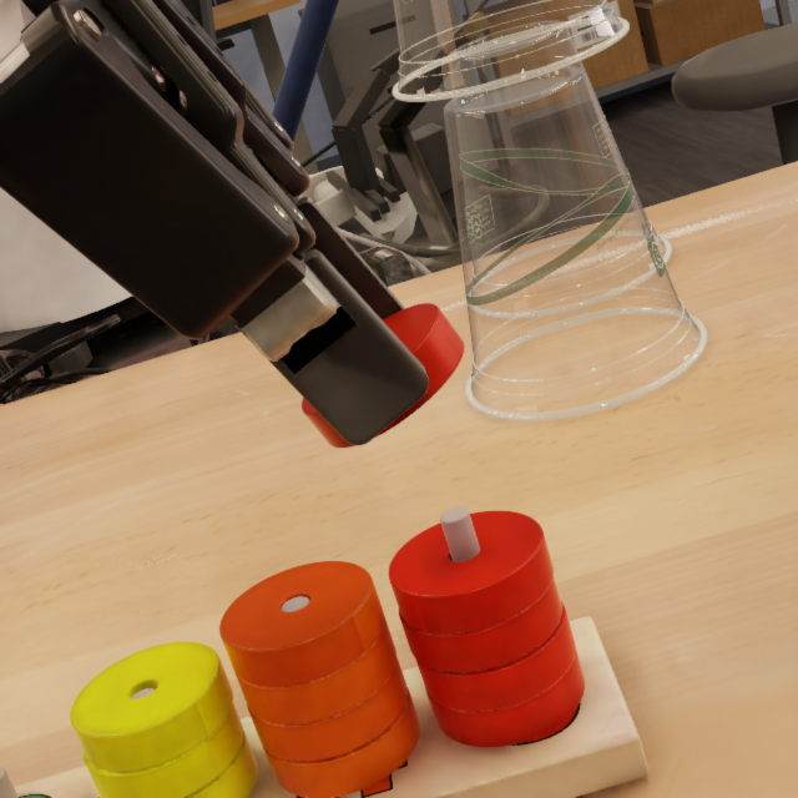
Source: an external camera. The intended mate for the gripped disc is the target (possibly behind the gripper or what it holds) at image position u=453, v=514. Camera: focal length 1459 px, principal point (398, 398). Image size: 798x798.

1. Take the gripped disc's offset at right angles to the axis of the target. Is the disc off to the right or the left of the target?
It's off to the left.
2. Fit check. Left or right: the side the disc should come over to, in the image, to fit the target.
Right
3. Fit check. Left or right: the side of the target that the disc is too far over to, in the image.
Left
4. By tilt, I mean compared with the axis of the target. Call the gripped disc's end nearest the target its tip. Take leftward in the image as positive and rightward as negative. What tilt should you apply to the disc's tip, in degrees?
19.3°
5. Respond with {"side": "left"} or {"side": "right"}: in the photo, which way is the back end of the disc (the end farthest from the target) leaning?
{"side": "left"}
